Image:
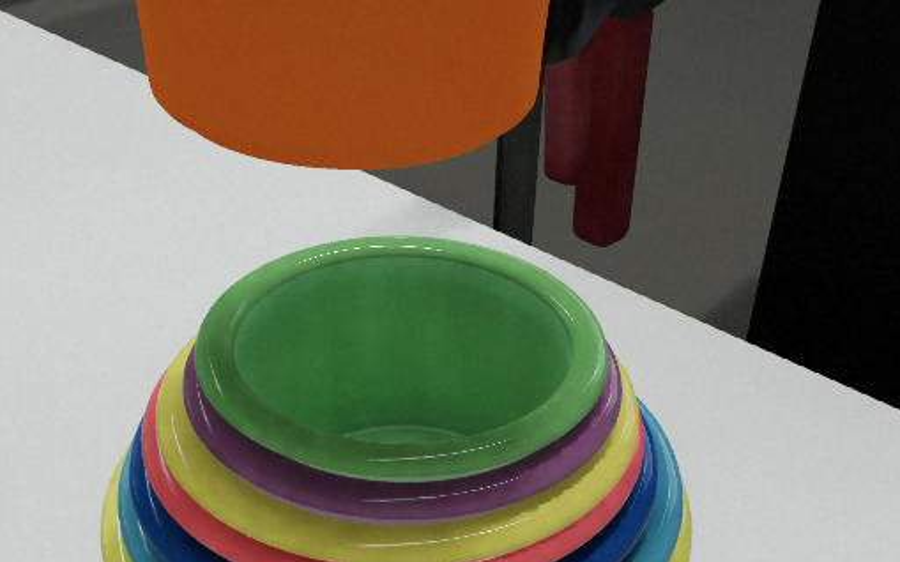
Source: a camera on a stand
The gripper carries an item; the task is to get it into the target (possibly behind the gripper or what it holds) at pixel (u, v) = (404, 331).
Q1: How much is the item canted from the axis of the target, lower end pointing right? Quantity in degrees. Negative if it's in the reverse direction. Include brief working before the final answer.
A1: Lower end at (347, 100)
10 mm back along its center line: (346, 9)
If it were straight, that would be at (345, 10)
The difference has a component of 0.7 px right
At about 9.53 px/mm, that's 0.7 / 9.53 = 0.1 mm
Its top leans asin(0.1 / 10) = 1° that way, so its lower end points left
Final answer: -1
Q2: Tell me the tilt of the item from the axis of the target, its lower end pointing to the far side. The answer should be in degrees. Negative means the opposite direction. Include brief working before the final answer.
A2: Lower end at (347, 100)
10 mm back along its center line: (346, 9)
If it were straight, that would be at (345, 10)
The difference has a component of 1.1 px to the far side
At about 3.28 px/mm, that's 1.1 / 3.28 = 0.3 mm
Its top leans asin(0.3 / 10) = 2° that way, so its lower end points to the near side
Final answer: -2
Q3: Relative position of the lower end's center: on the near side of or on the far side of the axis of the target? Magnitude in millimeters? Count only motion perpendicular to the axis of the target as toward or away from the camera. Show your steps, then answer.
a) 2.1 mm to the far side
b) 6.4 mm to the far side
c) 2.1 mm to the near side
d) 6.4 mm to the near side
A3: Lower end at (347, 100), target at (404, 331)
Gap along the axis ≈ 35.1 mm
Pushed straight in, it lands at (353, 359)
Its miss has a component of 27.5 px to the near side
Scale that way ≈ 4.31 px/mm
Offset = 27.5 / 4.31 = 6.4 mm
Final answer: d
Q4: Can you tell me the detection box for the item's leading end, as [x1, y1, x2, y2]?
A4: [162, 41, 526, 176]
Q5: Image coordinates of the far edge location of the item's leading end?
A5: (350, 41)
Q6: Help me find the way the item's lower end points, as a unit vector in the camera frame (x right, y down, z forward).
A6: [-0.07, 0.81, 0.59]
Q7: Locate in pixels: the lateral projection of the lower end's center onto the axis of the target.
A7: (407, 79)
